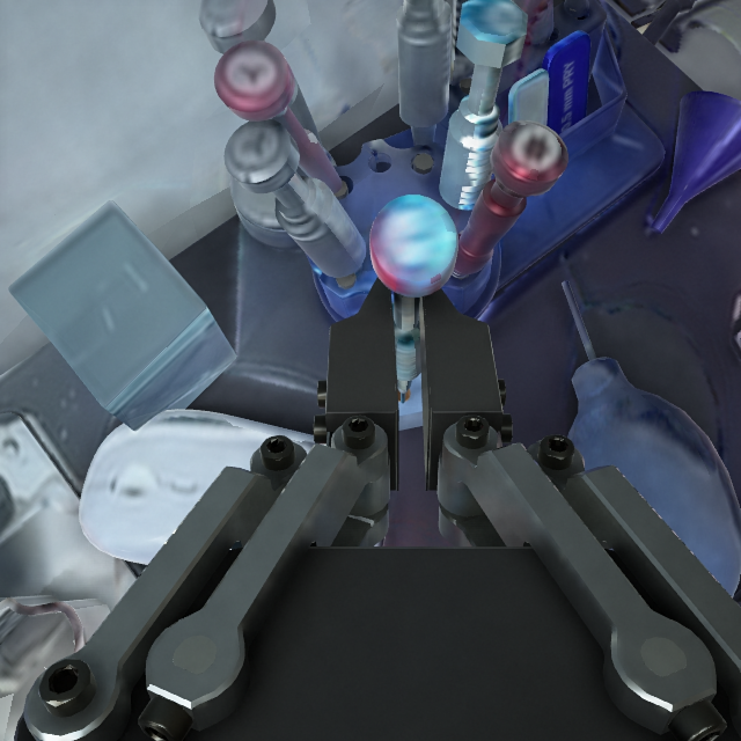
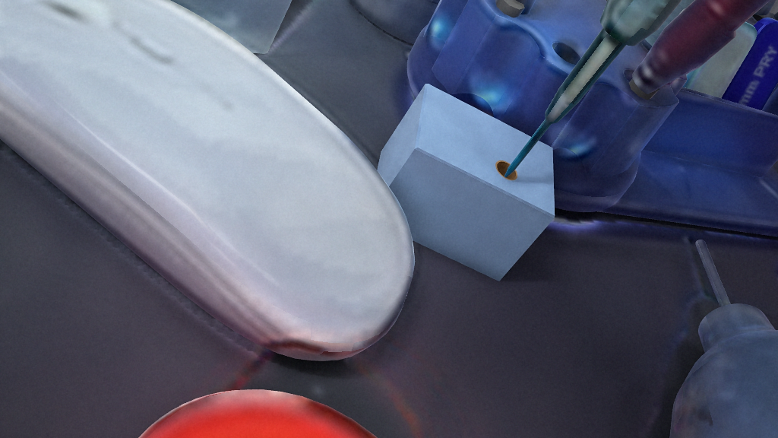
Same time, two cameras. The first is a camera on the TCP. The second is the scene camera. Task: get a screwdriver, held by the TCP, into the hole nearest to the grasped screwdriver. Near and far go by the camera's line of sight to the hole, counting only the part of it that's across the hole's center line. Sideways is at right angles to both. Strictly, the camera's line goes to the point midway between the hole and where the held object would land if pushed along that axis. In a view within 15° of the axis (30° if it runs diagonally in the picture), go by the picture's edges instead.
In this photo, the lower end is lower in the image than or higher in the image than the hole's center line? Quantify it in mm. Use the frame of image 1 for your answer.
4 mm lower

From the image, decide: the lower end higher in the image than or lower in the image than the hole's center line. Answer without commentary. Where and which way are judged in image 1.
Lower

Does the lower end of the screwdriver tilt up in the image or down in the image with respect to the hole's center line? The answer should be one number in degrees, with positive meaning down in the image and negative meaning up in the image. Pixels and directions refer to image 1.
1

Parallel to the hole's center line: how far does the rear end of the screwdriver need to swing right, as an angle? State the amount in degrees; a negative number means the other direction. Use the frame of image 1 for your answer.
0
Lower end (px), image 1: (402, 402)
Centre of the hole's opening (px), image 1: (402, 393)
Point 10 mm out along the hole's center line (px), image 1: (402, 385)
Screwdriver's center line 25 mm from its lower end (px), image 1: (403, 381)
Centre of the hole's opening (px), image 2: (506, 170)
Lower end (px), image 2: (505, 176)
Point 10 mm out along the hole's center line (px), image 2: (530, 140)
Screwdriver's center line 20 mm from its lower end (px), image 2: (554, 112)
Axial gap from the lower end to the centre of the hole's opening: 1 mm
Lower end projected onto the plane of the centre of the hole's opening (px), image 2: (503, 178)
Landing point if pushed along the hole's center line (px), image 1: (402, 403)

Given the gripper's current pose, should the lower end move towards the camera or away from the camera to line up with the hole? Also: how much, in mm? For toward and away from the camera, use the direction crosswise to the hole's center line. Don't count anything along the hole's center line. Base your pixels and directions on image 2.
4 mm away

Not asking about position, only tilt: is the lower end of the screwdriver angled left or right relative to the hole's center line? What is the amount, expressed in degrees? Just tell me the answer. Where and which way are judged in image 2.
1 degree right

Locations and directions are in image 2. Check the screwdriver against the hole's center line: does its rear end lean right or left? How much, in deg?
1 degree left
